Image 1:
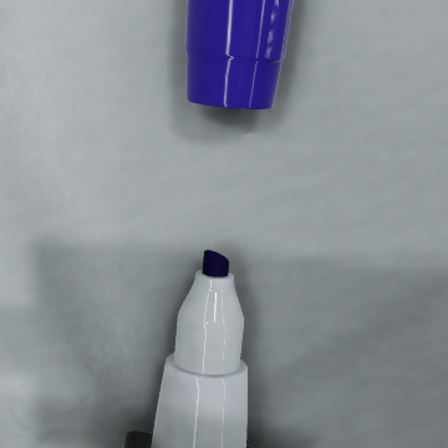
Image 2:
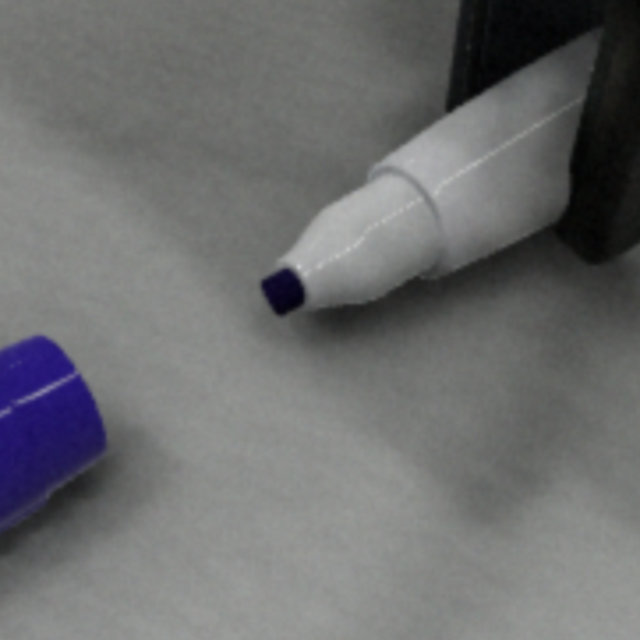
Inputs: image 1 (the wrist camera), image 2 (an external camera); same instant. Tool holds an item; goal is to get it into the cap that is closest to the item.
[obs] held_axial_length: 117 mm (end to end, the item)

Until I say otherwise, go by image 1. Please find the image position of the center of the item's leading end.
(214, 249)

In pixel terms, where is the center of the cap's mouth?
(229, 104)

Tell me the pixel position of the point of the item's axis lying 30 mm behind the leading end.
(199, 405)

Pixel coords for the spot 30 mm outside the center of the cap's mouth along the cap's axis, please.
(212, 276)

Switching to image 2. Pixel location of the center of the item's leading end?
(263, 302)

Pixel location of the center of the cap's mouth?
(69, 396)

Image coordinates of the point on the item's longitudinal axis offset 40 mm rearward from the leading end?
(523, 155)

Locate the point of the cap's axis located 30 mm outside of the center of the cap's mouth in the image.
(295, 273)

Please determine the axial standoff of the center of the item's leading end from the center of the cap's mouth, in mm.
25.6 mm

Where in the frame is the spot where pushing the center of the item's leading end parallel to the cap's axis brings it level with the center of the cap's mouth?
(71, 408)

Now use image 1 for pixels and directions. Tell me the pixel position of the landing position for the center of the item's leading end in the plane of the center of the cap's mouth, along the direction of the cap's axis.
(228, 102)

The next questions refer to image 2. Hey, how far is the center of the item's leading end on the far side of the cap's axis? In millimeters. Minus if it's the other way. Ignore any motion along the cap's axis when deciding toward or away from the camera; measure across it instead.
1.5

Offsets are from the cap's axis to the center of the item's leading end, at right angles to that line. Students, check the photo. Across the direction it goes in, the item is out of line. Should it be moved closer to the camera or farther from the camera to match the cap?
Closer
